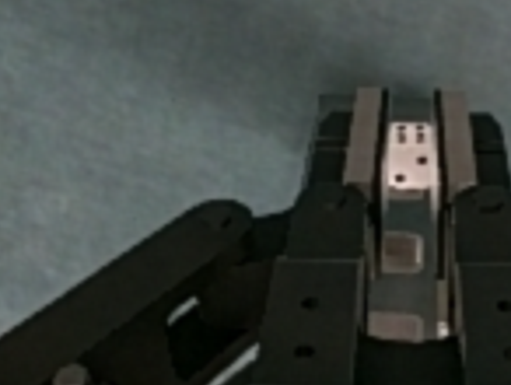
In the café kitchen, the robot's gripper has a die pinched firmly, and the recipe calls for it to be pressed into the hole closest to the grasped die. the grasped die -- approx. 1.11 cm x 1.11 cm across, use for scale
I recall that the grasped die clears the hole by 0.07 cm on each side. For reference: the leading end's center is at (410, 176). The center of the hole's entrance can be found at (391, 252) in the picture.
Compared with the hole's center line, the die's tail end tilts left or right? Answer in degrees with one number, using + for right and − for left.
-1
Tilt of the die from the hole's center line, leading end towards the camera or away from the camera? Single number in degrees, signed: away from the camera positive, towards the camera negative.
-1
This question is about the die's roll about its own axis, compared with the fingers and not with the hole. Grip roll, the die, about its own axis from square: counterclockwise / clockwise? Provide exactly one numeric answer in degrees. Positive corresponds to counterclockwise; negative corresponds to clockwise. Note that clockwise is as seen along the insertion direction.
1
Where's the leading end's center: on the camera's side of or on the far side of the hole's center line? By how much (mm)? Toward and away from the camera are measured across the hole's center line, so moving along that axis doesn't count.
far side, 1.1 mm
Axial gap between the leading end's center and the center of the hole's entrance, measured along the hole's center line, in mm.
20.5 mm
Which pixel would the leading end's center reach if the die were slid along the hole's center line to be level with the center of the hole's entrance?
(408, 249)
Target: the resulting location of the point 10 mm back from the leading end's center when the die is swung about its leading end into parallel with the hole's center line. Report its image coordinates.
(411, 138)
